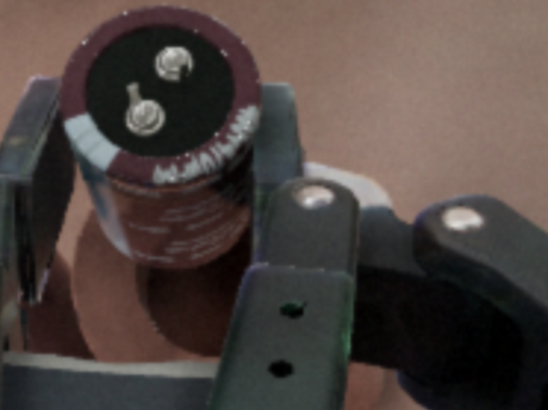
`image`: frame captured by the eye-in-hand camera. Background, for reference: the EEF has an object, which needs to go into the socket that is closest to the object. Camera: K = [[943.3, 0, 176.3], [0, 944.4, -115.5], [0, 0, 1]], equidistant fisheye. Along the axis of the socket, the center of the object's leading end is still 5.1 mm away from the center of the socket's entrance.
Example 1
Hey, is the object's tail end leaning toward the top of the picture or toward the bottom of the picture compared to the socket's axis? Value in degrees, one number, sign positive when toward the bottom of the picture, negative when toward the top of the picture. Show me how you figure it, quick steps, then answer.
Leading end at (174, 195)
30 mm back along its center line: (165, 131)
If it were straight, that would be at (166, 159)
The difference has a component of 29.4 px toward the top of the picture
At about 5.97 px/mm, that's 29.4 / 5.97 = 4.9 mm
Its tail end leans asin(4.9 / 30) = 9° that way, so its leading end points toward the bottom of the picture
=> -9
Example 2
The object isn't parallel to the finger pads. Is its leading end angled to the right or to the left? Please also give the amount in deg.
0°
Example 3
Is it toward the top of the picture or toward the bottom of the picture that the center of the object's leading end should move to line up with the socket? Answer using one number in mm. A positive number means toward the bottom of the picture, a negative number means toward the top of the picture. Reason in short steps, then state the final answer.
Leading end at (174, 195), socket at (219, 275)
Gap along the axis ≈ 5.1 mm
Pushed straight in, it lands at (175, 200)
Its miss has a component of 75.7 px toward the top of the picture
Scale that way ≈ 5.03 px/mm
Offset = 75.7 / 5.03 = 15.0 mm
=> 15.0
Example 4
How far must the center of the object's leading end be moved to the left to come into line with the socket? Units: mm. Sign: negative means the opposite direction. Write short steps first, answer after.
Leading end at (174, 195), socket at (219, 275)
Gap along the axis ≈ 5.1 mm
Pushed straight in, it lands at (175, 200)
Its miss has a component of 43.8 px to the left
Scale that way ≈ 5.2 px/mm
Offset = 43.8 / 5.2 = 8.4 mm
=> -8.4
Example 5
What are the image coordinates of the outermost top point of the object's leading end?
(175, 124)
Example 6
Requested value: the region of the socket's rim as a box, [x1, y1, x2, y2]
[136, 195, 303, 357]
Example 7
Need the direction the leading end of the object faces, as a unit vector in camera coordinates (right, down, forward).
[0.05, 0.64, 0.77]
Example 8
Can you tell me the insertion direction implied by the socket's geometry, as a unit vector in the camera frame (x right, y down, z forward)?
[0.04, 0.50, 0.87]
